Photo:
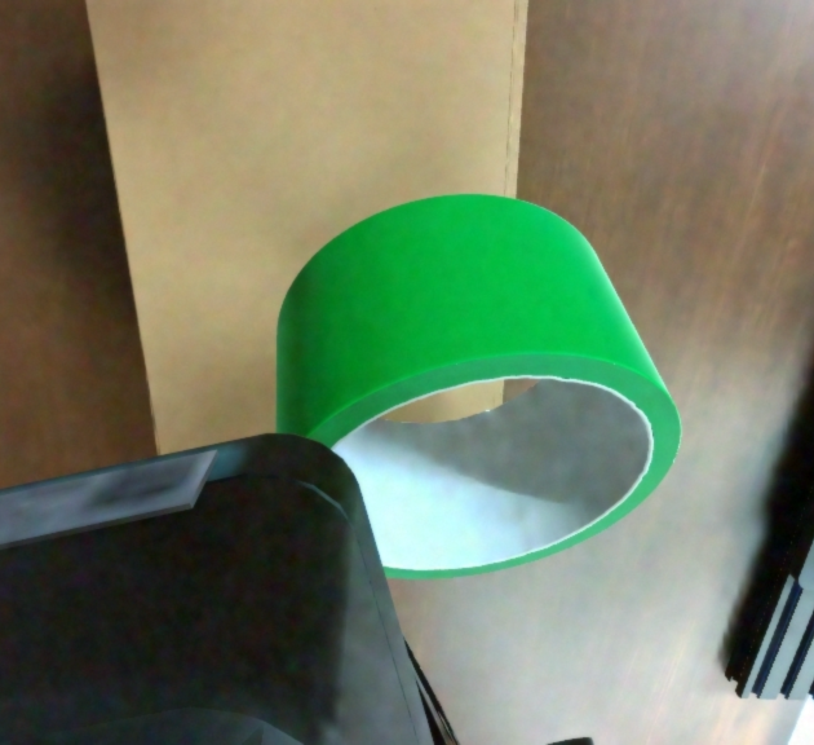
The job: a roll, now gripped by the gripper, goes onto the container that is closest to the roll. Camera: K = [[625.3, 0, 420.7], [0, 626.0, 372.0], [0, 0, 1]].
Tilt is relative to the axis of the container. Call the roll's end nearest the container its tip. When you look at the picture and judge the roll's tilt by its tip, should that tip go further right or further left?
The tip should go further right.
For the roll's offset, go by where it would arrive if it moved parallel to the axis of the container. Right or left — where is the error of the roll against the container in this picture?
Right
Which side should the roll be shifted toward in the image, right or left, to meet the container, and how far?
Left, 38 mm
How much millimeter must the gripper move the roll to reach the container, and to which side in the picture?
38 mm to the left
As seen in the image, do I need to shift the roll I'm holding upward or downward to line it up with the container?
upward
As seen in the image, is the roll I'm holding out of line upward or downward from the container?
downward
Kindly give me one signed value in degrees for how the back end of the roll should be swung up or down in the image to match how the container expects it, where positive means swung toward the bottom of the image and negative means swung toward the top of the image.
-27°
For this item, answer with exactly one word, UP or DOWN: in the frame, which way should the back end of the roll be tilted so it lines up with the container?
UP
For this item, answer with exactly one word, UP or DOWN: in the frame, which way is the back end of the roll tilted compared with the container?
DOWN
